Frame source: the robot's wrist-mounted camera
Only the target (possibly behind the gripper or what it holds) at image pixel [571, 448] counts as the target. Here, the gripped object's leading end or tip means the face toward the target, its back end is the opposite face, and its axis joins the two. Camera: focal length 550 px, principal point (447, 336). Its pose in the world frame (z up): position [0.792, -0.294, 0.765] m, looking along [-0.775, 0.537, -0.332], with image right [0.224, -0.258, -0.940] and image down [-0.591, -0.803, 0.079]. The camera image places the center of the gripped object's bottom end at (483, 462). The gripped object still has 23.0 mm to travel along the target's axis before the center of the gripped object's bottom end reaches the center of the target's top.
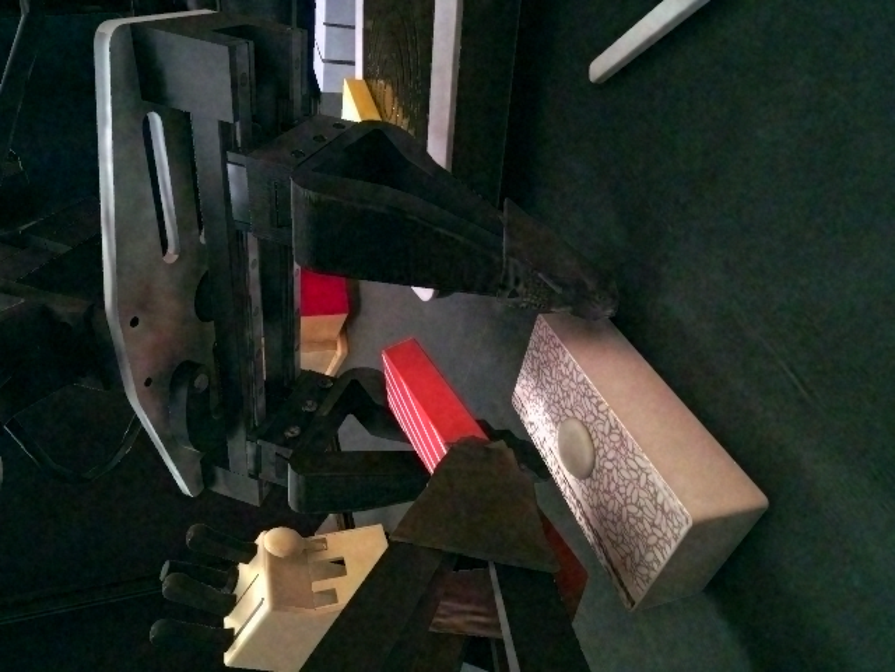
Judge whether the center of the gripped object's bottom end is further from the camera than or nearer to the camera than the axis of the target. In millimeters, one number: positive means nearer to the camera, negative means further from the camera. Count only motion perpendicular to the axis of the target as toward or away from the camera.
-3.4
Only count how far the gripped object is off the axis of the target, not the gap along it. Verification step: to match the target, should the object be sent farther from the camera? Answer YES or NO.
NO
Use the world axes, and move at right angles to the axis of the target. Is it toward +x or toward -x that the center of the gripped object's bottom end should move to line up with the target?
+x
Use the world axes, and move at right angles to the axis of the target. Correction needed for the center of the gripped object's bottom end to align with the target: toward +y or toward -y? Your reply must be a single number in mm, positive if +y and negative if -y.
-1.5
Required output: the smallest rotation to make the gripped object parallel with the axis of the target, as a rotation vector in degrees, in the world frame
[-14, 8, 0]
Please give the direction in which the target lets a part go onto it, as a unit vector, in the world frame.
[0.00, 0.00, -1.00]
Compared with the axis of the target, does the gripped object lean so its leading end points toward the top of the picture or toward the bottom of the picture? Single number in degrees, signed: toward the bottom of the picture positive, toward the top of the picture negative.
-16
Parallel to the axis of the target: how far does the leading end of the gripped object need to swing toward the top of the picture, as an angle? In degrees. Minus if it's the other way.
-16
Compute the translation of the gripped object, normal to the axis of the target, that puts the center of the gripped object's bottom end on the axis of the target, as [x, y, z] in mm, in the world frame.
[3.1, -1.5, 0.0]
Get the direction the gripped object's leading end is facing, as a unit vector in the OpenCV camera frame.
[0.87, -0.34, 0.35]
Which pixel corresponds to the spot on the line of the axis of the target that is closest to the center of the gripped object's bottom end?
(488, 462)
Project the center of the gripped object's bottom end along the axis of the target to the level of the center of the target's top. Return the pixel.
(564, 448)
